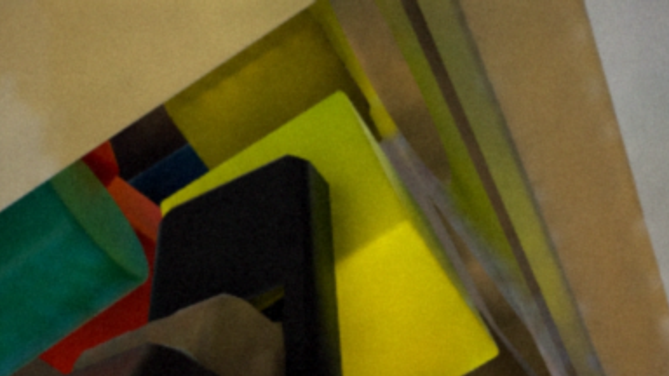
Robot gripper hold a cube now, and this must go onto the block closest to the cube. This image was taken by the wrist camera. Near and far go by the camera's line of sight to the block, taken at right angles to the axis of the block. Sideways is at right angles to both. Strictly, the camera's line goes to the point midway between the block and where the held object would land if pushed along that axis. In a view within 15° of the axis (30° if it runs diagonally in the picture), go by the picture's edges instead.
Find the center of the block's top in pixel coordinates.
(283, 129)
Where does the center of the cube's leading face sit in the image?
(301, 211)
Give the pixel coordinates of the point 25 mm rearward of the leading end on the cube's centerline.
(346, 330)
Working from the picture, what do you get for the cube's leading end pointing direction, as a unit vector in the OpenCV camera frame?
[-0.27, -0.64, 0.72]
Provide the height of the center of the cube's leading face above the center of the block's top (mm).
28.9 mm
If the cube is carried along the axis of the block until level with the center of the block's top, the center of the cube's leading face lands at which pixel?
(245, 117)
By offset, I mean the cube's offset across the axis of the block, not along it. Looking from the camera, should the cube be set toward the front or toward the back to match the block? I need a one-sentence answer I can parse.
It should be set toward the back.
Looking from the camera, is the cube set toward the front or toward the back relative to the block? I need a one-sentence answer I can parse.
It is set toward the front.
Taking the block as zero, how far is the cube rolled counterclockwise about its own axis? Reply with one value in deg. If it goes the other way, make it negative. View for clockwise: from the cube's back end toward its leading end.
4
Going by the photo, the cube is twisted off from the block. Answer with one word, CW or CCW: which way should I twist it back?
CW
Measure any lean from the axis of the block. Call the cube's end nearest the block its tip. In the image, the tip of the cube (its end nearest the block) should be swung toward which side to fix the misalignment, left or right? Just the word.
left
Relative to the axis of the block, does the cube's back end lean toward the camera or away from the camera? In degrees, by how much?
Away, 1°
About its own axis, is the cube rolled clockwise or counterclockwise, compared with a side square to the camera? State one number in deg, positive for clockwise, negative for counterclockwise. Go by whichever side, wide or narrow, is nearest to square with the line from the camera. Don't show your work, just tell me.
-14
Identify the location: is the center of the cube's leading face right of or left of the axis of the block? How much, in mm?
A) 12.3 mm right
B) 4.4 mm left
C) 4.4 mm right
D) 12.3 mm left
B
